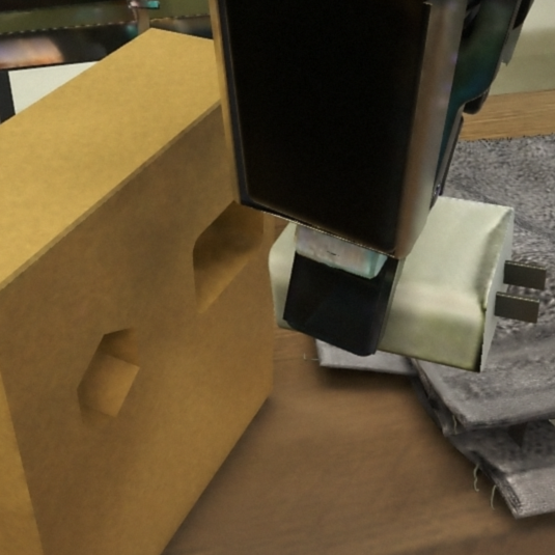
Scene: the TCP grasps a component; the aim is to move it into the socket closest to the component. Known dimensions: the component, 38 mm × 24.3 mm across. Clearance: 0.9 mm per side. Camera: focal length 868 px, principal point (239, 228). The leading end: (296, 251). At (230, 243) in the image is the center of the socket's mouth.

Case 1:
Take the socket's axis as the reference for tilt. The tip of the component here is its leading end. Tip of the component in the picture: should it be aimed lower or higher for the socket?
higher
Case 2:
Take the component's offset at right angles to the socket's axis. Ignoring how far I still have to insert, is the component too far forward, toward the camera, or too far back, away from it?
It's too far forward.
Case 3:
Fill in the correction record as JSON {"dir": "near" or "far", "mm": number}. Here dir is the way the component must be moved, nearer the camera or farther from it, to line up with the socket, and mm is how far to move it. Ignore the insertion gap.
{"dir": "far", "mm": 17.5}
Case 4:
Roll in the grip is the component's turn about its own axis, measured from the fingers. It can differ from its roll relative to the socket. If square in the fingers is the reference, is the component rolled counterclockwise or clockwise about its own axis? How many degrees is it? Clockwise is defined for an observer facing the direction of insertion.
1.8 degrees counterclockwise
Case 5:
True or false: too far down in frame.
False
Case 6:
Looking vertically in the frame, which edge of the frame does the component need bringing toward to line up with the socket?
The bottom edge
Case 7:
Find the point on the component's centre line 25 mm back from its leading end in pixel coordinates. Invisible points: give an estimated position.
(396, 269)
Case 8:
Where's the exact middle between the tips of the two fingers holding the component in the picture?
(359, 283)
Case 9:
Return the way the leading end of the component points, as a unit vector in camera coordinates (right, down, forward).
[-0.91, -0.16, 0.39]
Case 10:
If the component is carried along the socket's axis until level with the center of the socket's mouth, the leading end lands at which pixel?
(208, 225)
